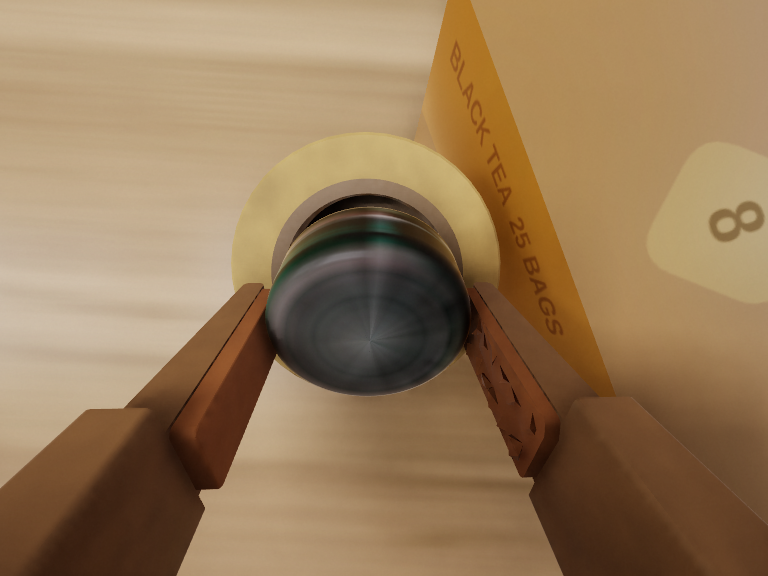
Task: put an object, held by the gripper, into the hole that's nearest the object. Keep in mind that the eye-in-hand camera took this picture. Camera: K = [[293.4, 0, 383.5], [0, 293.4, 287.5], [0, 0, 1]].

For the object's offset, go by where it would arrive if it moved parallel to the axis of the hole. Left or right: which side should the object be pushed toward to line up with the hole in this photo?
left
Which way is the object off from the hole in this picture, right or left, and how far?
Right, 0.6 mm
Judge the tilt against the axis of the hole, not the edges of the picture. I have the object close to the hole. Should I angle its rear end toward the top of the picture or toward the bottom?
Top
